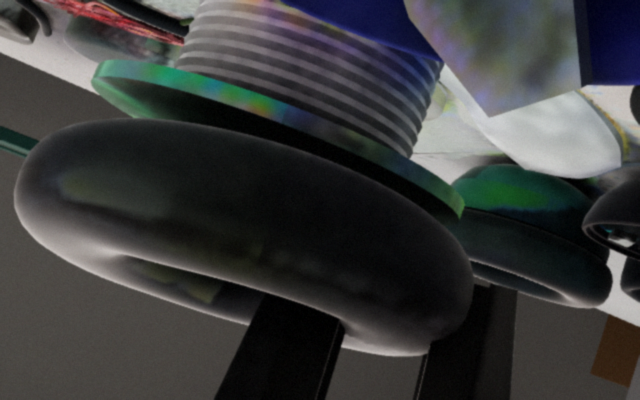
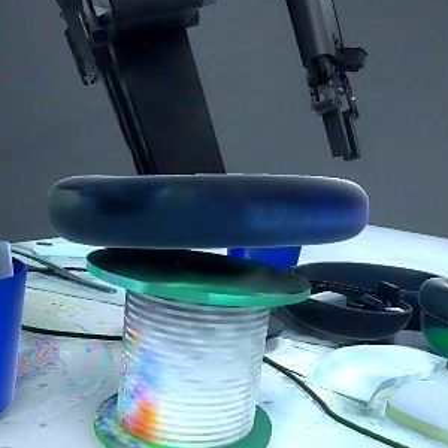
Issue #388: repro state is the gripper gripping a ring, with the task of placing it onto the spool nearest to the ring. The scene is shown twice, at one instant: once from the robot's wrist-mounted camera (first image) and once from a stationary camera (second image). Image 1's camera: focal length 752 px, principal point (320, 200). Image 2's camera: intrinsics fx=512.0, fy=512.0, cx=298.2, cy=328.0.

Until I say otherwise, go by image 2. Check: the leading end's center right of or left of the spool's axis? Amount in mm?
2.9 mm right

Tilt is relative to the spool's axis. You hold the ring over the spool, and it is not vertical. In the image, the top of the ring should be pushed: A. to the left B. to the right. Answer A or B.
B

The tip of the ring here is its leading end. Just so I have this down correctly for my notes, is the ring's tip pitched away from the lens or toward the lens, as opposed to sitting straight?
Toward

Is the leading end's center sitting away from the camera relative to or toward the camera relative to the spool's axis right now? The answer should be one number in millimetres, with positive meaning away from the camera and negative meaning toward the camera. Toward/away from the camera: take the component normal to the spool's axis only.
+0.2

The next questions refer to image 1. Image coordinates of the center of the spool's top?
(276, 159)

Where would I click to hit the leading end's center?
(258, 206)

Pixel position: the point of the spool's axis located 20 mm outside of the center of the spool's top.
(239, 256)

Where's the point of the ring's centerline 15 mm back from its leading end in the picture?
(236, 279)

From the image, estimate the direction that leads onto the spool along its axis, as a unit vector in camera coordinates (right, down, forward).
[0.34, -0.93, 0.11]

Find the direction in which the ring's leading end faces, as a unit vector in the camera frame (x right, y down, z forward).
[0.26, -0.93, 0.25]

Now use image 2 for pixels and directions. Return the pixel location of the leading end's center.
(216, 241)

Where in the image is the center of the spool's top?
(204, 268)

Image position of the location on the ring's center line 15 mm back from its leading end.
(214, 194)

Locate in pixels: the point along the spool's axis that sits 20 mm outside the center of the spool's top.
(210, 208)

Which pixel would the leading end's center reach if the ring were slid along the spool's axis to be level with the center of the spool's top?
(212, 269)

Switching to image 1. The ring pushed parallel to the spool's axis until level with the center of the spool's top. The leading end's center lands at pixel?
(275, 161)
